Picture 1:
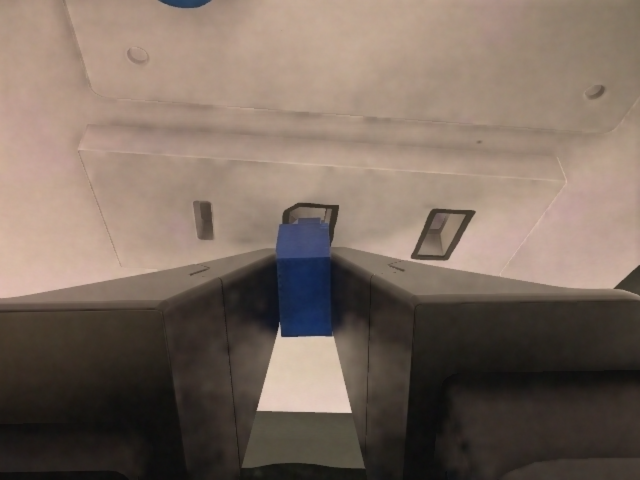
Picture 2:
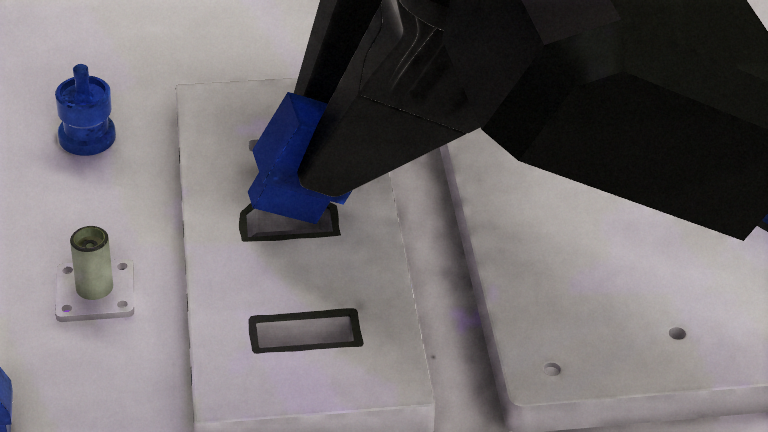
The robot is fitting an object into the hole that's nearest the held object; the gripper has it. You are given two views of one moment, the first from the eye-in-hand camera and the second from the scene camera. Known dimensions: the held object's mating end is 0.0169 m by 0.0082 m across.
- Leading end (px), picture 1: (306, 246)
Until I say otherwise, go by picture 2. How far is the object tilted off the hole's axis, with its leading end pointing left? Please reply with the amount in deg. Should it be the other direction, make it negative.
+27.9
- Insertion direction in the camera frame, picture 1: [-0.01, -0.81, 0.58]
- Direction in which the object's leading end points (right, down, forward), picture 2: [-0.48, 0.73, 0.49]
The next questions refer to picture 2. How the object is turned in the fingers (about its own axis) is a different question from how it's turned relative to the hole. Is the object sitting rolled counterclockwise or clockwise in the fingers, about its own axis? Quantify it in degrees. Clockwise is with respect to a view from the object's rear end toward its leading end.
1.1 degrees counterclockwise
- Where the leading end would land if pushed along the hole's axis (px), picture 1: (306, 233)
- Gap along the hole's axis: 4.1 mm
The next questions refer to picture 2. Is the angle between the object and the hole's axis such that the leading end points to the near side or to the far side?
Near side
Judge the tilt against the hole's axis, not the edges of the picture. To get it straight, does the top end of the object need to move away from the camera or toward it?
Toward
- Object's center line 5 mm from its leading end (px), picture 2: (290, 189)
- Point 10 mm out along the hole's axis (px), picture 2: (288, 185)
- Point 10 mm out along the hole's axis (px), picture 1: (307, 260)
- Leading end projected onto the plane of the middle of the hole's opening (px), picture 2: (281, 218)
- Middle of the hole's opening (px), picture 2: (288, 218)
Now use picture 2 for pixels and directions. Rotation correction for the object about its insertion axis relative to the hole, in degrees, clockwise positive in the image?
+7.8
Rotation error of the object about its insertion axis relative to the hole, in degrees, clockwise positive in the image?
-7.8
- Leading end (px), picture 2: (281, 205)
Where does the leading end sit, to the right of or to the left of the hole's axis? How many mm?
1.7 mm left
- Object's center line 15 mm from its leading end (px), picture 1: (305, 273)
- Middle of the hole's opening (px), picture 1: (308, 230)
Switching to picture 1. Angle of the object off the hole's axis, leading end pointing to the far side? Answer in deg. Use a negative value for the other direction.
+28.4
